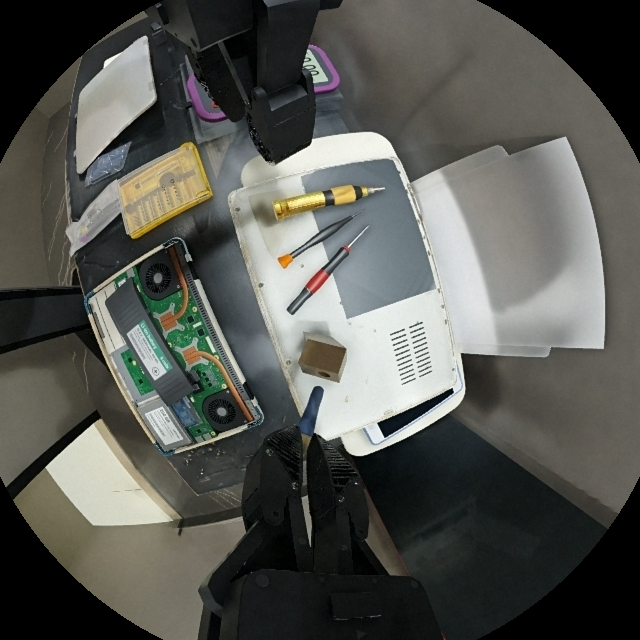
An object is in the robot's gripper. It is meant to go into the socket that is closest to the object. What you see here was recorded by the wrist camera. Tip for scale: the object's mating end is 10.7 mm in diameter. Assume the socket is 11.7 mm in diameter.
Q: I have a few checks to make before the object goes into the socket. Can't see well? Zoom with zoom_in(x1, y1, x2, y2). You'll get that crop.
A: zoom_in(290, 340, 390, 440)
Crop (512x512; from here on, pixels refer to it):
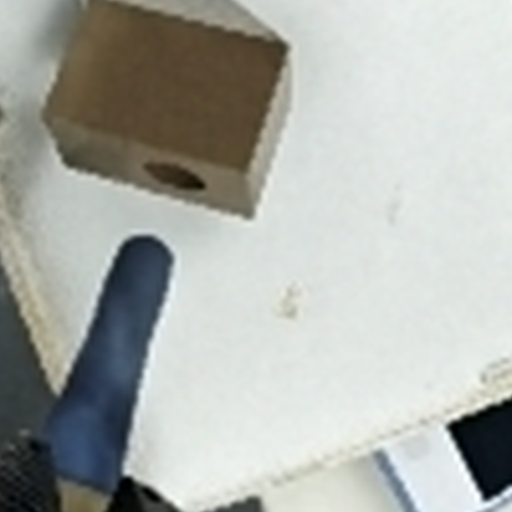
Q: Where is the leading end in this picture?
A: (151, 239)
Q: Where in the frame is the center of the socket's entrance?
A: (174, 176)
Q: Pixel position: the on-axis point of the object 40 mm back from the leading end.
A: (77, 463)
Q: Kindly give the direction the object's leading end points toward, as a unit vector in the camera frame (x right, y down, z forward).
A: [0.29, -0.76, 0.59]
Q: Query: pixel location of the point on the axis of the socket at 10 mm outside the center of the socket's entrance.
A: (156, 226)
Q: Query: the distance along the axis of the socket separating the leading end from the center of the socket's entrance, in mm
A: 16.3 mm
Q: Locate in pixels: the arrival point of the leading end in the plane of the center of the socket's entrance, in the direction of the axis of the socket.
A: (183, 153)
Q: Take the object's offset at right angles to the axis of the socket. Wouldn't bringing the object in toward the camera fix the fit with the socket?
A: No
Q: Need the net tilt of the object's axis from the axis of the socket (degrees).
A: 5.8°
